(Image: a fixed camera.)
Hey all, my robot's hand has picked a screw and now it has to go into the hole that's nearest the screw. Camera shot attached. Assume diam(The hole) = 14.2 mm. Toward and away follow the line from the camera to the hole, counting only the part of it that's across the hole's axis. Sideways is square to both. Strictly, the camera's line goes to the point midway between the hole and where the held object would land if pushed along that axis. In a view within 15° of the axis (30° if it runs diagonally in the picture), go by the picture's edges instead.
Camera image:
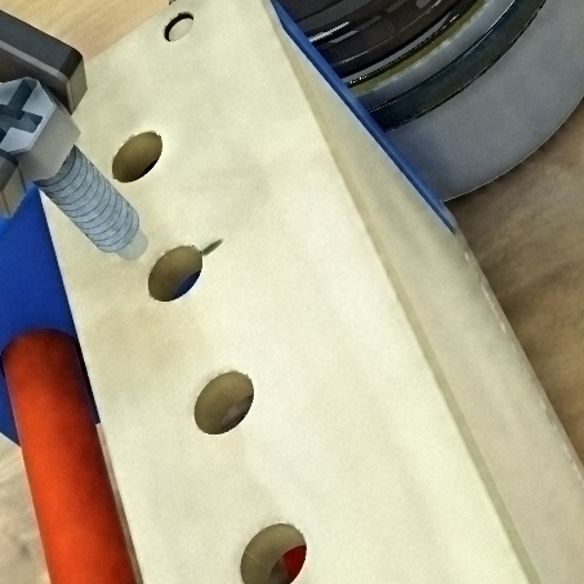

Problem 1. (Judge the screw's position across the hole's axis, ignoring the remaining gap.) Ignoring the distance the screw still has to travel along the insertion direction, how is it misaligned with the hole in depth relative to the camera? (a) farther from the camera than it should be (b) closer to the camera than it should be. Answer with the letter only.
b

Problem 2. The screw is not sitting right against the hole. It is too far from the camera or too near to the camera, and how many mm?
Too near to the camera, by 6.2 mm.

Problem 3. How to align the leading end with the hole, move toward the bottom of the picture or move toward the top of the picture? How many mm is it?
Up, 1.9 mm

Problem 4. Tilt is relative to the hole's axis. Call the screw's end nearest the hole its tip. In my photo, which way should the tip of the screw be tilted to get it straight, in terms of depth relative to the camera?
Toward the camera

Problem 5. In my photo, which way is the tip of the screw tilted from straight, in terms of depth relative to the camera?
Away from the camera
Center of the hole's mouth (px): (174, 272)
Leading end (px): (133, 246)
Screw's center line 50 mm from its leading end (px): (12, 119)
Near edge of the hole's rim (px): (190, 287)
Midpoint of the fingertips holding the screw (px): (44, 137)
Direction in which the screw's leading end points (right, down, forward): [0.39, 0.48, 0.79]
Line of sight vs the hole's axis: 49°
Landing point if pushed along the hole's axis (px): (182, 291)
